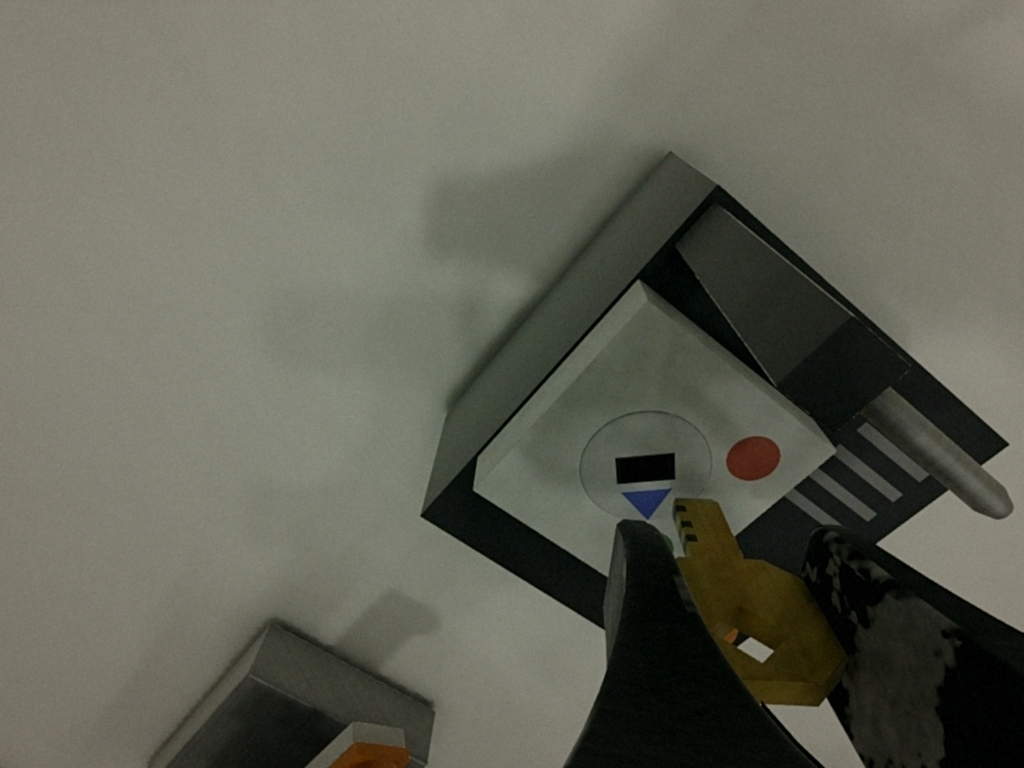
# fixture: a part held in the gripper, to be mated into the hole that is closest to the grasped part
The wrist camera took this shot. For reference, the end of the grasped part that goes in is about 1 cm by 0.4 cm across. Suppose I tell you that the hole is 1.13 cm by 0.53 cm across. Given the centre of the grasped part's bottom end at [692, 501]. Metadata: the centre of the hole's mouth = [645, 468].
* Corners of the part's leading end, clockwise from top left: [672, 495], [713, 496], [711, 508], [671, 506]
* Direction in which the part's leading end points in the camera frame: [0.05, -0.36, 0.93]
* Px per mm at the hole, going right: 4.4
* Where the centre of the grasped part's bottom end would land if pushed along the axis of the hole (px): [688, 491]

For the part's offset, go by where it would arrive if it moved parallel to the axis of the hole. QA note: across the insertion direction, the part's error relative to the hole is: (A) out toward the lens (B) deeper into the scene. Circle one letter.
B

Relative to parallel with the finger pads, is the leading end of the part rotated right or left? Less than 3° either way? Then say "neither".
Right

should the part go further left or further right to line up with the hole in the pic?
further left

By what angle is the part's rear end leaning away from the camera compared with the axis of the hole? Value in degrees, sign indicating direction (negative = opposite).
-5

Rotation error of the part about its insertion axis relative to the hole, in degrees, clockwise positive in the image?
+8

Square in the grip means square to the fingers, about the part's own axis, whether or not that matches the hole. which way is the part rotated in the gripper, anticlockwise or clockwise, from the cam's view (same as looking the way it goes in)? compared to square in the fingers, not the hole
anticlockwise
